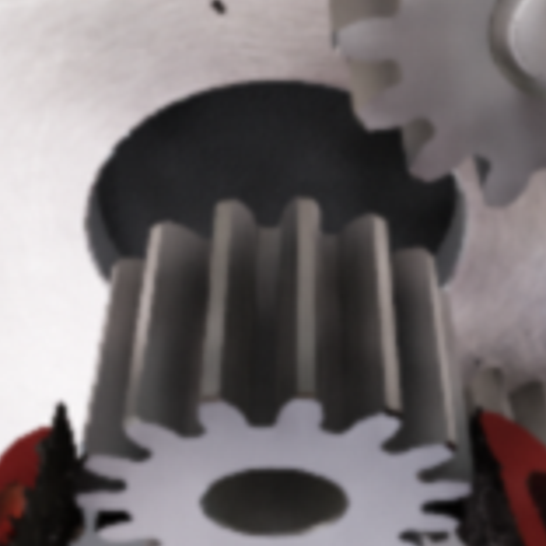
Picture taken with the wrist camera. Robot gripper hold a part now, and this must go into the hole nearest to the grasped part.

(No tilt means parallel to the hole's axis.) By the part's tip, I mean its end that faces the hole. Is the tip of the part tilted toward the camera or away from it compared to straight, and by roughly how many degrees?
Toward the camera, 7°
